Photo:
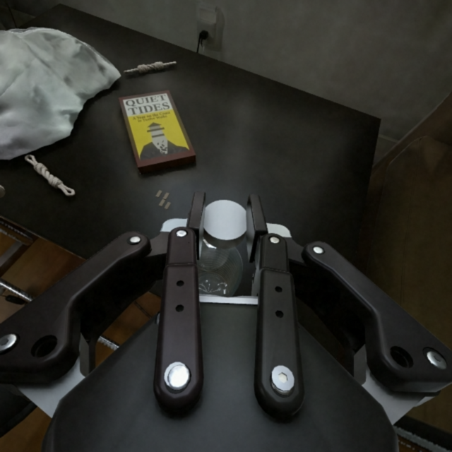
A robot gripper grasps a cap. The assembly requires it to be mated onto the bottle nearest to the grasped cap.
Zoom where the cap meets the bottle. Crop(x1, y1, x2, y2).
crop(170, 180, 280, 290)
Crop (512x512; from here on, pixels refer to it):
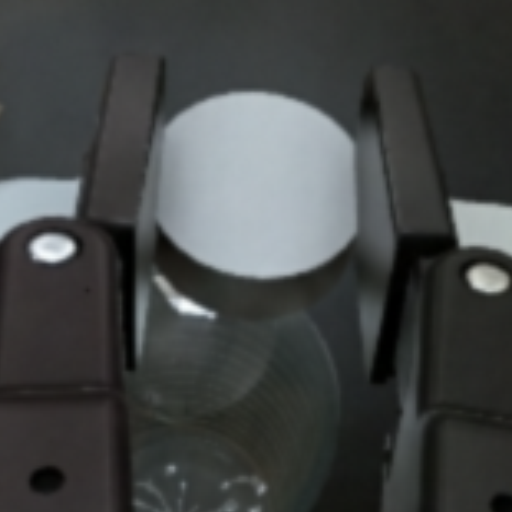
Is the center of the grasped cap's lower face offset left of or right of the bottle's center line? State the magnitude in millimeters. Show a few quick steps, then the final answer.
Lower end at (250, 226), bottle at (194, 320)
Gap along the axis ≈ 17.2 mm
Pushed straight on, it lands at (242, 273)
Its miss has a component of 42.3 px right
Scale that way ≈ 6.5 px/mm
Offset = 42.3 / 6.5 = 6.5 mm
Final answer: right, 6.5 mm
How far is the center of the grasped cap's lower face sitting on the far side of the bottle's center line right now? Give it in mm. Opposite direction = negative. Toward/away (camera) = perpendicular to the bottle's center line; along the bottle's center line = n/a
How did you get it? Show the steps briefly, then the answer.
Lower end at (250, 226), bottle at (194, 320)
Gap along the axis ≈ 17.2 mm
Pushed straight on, it lands at (242, 273)
Its miss has a component of 52.6 px away from the camera
Scale that way ≈ 6.04 px/mm
Offset = 52.6 / 6.04 = 8.7 mm
Final answer: +8.7
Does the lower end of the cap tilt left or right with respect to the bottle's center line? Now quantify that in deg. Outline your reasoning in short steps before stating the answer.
Lower end at (250, 226)
10 mm back along its center line: (256, 188)
If it were straight, that would be at (255, 195)
The difference has a component of 0.5 px right
At about 7.5 px/mm, that's 0.5 / 7.5 = 0.1 mm
Its top leans asin(0.1 / 10) = 1° that way, so its lower end points left
Final answer: left, 1°
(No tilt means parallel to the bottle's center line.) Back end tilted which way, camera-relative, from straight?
Away from the camera.
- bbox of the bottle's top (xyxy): [110, 245, 276, 400]
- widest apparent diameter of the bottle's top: 166 px
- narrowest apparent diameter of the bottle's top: 155 px
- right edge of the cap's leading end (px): (353, 239)
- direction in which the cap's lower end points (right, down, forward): [-0.09, 0.53, 0.84]
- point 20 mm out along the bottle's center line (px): (197, 270)
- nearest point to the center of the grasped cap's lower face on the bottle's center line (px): (196, 278)
